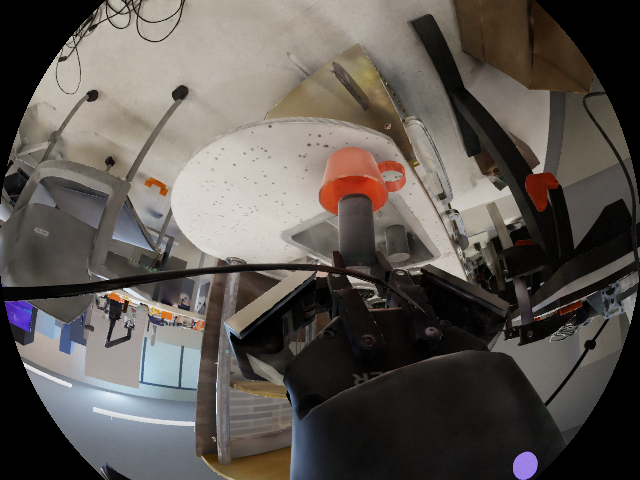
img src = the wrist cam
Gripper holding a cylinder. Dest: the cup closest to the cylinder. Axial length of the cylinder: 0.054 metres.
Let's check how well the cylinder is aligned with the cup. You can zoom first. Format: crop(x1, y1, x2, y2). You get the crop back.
crop(250, 140, 410, 300)
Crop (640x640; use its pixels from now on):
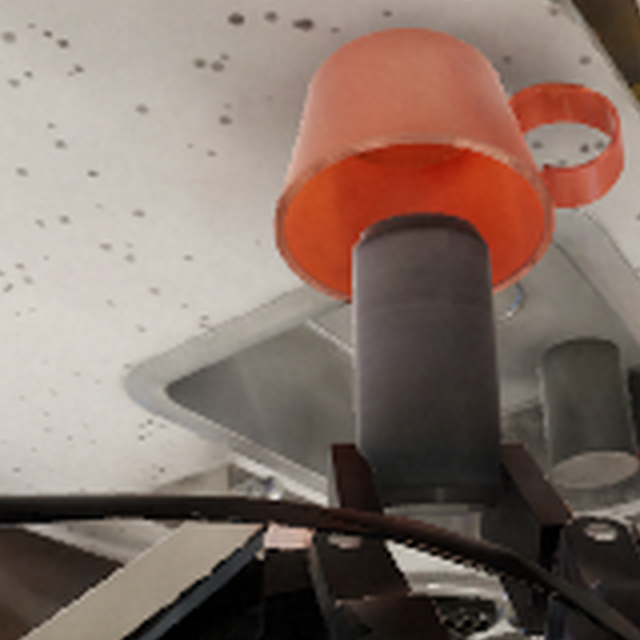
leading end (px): [419, 236]
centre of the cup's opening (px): [415, 235]
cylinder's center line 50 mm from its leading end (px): [430, 488]
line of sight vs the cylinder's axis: 67.1 degrees
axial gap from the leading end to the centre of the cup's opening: 4 mm
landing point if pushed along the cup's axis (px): [418, 222]
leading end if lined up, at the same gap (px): [416, 249]

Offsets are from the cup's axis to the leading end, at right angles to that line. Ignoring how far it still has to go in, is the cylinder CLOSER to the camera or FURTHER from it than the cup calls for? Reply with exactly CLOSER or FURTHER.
CLOSER

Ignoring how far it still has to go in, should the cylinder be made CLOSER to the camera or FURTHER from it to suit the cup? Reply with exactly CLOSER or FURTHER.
FURTHER

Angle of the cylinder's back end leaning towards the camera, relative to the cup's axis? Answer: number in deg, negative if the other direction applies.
-15.2
